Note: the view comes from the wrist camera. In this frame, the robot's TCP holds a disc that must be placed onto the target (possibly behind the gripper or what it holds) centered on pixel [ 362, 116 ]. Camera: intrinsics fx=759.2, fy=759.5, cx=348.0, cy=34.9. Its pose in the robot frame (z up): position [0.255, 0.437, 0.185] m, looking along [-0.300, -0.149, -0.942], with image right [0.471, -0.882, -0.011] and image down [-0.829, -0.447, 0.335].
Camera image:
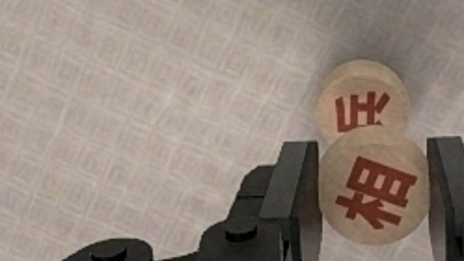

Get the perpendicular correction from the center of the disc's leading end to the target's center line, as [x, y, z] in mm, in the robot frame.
[-1.2, 2.1, 0.0]
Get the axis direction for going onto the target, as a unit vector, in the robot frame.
[0.00, 0.00, -1.00]
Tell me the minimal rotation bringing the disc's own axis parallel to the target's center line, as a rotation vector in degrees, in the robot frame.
[4, -6, 0]
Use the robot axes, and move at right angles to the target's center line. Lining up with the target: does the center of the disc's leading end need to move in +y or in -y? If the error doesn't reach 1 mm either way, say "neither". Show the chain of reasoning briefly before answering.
Move right ≈ -2.4 mm, along [0.50, -0.87, 0.00]
Move away from the camera ≈ -0.1 mm, along [-0.87, -0.50, 0.00]
y: -2.4 × -0.87 + -0.1 × -0.5 = 2.1 mm
Answer: +y
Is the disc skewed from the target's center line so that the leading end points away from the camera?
yes
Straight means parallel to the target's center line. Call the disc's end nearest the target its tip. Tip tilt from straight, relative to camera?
7° away from the camera.
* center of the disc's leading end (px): (374, 174)
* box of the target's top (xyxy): [316, 74, 407, 157]
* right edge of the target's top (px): (408, 115)
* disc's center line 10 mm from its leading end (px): (374, 194)
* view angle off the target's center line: 26°
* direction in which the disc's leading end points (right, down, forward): [0.03, -0.22, 0.98]
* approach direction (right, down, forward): [0.01, -0.34, 0.94]
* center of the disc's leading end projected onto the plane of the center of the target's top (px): (371, 116)
